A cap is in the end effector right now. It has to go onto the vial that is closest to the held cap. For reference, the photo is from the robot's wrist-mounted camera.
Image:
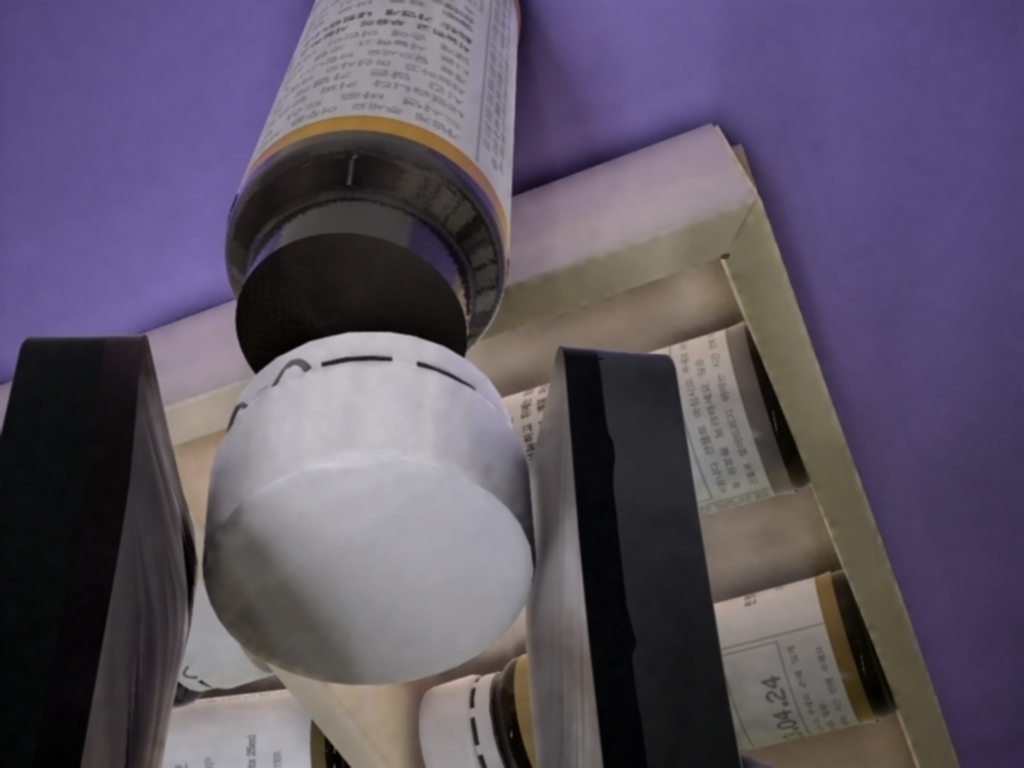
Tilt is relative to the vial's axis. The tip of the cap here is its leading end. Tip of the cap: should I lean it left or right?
Right.
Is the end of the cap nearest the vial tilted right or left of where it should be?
left
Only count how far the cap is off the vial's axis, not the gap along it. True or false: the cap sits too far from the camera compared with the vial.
True
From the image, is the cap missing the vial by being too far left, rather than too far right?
No
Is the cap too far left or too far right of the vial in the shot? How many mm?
Right, 3 mm
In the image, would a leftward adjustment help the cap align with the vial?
Yes
